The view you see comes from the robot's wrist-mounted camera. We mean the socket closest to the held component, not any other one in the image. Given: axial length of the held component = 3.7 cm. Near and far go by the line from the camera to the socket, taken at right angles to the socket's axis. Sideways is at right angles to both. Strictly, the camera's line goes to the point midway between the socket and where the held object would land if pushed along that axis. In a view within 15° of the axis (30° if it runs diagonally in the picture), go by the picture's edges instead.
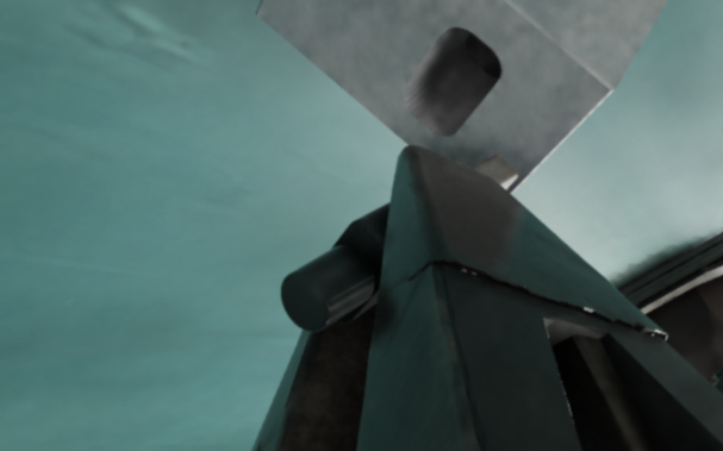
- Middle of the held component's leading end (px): (484, 190)
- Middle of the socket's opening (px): (449, 84)
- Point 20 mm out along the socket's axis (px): (375, 150)
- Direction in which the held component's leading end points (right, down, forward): [0.52, -0.24, 0.82]
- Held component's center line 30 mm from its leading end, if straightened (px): (377, 332)
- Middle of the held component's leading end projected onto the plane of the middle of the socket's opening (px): (492, 180)
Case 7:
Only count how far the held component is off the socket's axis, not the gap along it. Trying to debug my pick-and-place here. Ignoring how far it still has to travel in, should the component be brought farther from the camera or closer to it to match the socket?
Closer
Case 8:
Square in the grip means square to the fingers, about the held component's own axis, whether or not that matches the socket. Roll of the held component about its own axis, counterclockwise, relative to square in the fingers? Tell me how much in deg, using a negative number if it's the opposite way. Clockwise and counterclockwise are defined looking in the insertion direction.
1
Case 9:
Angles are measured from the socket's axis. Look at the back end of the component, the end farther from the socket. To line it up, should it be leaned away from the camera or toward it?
Away
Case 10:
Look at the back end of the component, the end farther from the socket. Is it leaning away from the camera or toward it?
Toward it
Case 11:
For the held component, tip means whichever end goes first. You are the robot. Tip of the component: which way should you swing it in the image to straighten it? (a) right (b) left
b
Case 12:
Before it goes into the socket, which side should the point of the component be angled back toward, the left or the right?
It should be angled back toward the left.
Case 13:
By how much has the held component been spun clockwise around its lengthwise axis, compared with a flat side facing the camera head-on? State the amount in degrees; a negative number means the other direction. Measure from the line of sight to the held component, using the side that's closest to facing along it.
-14
